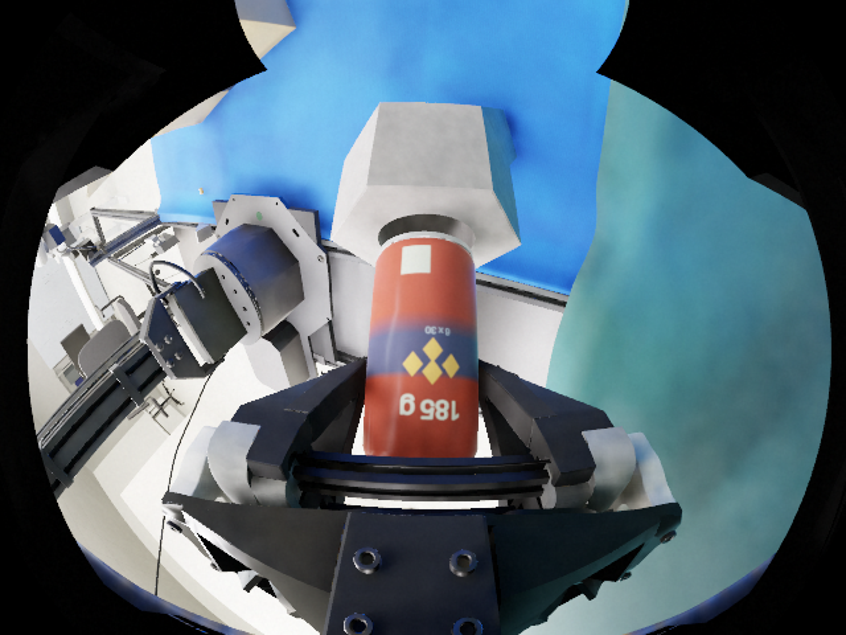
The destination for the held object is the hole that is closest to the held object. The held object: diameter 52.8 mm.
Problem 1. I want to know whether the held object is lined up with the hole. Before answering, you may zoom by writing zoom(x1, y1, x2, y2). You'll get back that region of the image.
zoom(150, 110, 560, 520)
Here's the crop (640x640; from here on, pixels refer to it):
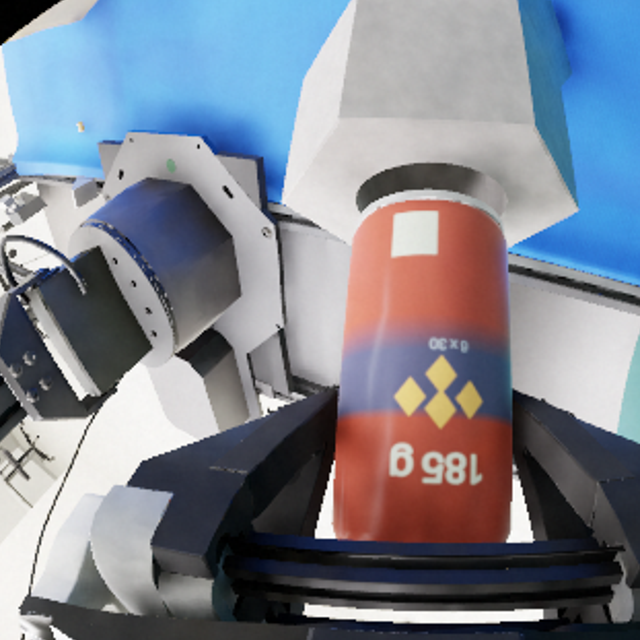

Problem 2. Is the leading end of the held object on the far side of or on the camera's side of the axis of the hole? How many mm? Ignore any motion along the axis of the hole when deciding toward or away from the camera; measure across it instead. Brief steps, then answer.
Leading end at (430, 231), hole at (431, 204)
Gap along the axis ≈ 10.5 mm
Pushed straight in, it lands at (430, 204)
Its miss has a component of 0.3 px away from the camera
Scale that way ≈ 1.37 px/mm
Offset = 0.3 / 1.37 = 0.2 mm
Answer: 0.2 mm to the far side
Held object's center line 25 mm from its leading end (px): (428, 297)
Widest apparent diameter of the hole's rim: 152 px
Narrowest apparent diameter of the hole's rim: 74 px
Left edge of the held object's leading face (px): (357, 229)
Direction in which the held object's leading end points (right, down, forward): [0.03, -0.94, 0.33]
